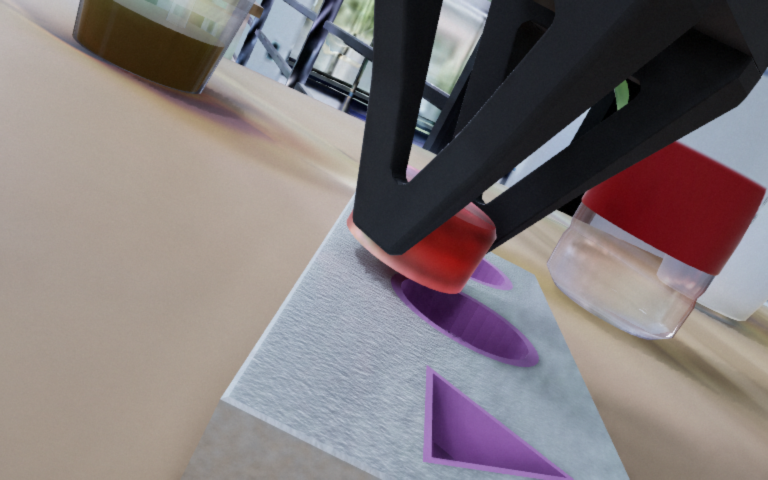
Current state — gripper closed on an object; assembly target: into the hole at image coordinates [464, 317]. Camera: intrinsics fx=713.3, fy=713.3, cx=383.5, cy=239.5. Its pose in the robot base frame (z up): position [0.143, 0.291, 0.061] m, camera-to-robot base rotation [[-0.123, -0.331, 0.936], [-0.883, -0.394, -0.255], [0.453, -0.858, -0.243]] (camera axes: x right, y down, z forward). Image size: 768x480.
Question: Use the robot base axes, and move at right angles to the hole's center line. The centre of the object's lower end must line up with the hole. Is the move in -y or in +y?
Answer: -y
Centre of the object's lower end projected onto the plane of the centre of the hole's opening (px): [396, 269]
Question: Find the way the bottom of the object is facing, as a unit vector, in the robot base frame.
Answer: [0.05, 0.05, -1.00]
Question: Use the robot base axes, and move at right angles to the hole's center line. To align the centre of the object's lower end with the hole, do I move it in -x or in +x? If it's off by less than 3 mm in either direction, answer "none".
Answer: -x
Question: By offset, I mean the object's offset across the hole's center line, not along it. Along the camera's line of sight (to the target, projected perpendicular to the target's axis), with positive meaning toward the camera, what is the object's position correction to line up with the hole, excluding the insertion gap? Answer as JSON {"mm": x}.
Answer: {"mm": 6.4}
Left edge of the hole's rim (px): [402, 281]
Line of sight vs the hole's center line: 74°
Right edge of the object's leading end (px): [461, 289]
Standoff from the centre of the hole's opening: 4.8 mm
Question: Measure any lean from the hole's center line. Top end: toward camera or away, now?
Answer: toward
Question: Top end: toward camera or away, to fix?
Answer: away
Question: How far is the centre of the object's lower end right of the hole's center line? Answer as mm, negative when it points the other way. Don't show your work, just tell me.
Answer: -19.8
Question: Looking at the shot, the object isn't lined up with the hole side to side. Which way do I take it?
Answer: Right
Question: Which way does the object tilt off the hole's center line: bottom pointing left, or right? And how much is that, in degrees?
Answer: Left, 4°
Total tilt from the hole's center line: 4°
